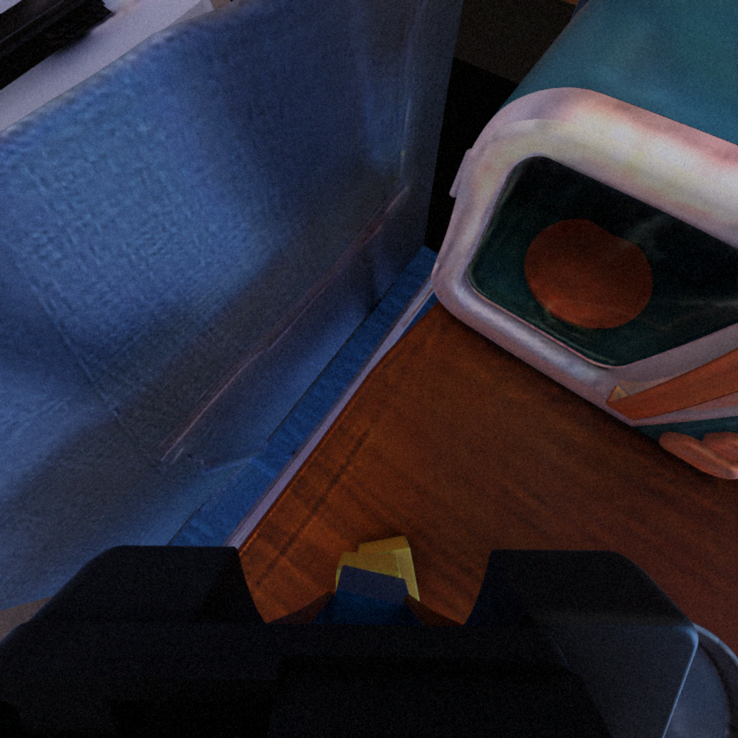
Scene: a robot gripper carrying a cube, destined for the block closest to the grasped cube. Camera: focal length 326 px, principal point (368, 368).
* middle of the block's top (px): (368, 609)
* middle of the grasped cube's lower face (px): (367, 608)
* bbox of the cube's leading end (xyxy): [327, 563, 405, 656]
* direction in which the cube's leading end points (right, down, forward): [0.00, 0.25, 0.97]
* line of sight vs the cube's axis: 22°
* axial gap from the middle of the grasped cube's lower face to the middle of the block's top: 0.06 cm
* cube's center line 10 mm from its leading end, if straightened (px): (366, 619)
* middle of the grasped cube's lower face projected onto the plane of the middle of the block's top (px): (367, 608)
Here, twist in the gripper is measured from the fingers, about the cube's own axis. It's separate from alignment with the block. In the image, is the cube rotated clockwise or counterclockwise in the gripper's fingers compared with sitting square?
clockwise
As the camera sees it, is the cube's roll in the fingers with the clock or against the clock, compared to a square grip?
with the clock
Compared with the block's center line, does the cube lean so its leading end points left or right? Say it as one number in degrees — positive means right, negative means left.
-1
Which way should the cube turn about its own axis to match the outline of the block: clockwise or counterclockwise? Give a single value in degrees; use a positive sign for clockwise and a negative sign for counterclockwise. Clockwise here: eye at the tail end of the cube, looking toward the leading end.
-11
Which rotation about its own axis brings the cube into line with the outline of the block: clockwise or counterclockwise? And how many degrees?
counterclockwise, 11°
